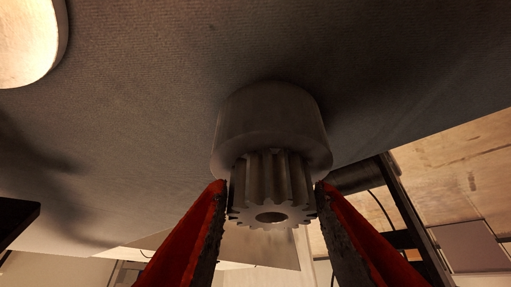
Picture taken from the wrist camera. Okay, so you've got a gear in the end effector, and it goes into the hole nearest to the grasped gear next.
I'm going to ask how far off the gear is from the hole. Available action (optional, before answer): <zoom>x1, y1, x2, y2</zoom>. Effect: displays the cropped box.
<zoom>190, 120, 340, 270</zoom>
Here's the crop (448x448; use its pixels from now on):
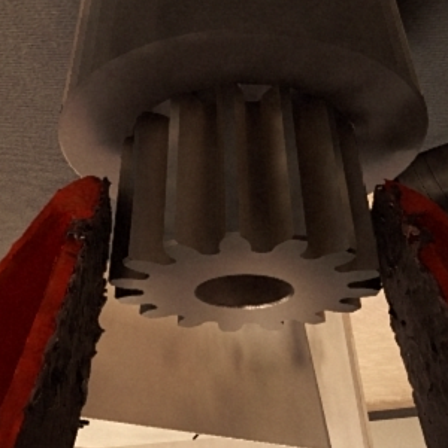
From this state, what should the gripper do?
Shift the gear 3.4 mm away from the viewer. Then push it straight in.
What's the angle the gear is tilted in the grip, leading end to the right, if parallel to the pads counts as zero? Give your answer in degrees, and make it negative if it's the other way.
0
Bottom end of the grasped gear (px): (238, 152)
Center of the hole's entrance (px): (240, 152)
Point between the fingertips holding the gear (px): (239, 188)
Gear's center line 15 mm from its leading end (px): (241, 228)
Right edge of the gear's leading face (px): (355, 148)
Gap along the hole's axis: 2.0 mm
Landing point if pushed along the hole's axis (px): (238, 142)
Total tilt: 2°
